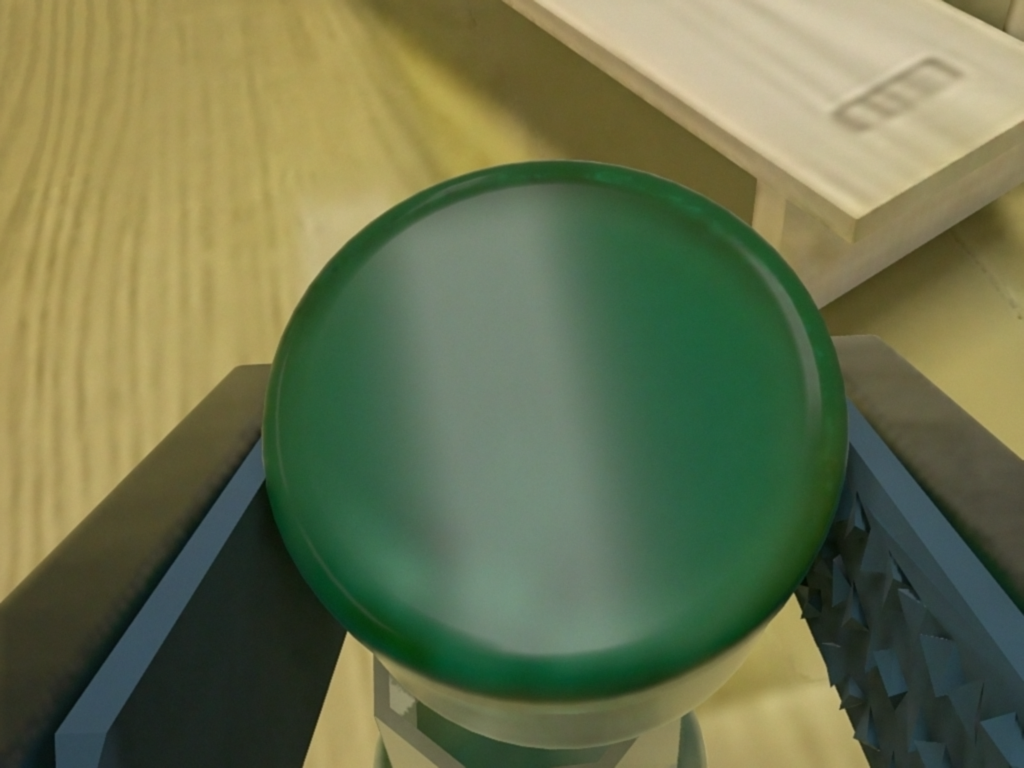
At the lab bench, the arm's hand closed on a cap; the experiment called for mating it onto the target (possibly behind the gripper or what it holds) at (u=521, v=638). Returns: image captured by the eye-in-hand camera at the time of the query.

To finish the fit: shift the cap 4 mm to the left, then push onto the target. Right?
No. Tilt the cap's upper end 17° away from the viewer, pivoting on its lower end. Then make that move, and guide it straight on.
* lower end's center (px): [560, 517]
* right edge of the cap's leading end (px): [784, 494]
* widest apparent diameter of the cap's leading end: 449 px
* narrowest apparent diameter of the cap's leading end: 429 px
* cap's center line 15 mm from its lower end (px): [553, 445]
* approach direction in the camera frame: [0.07, 0.66, 0.75]
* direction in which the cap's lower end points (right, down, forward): [0.06, 0.42, 0.91]
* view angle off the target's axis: 29°
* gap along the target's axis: 19 mm
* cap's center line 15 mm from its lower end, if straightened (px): [551, 388]
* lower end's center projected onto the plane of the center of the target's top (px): [568, 640]
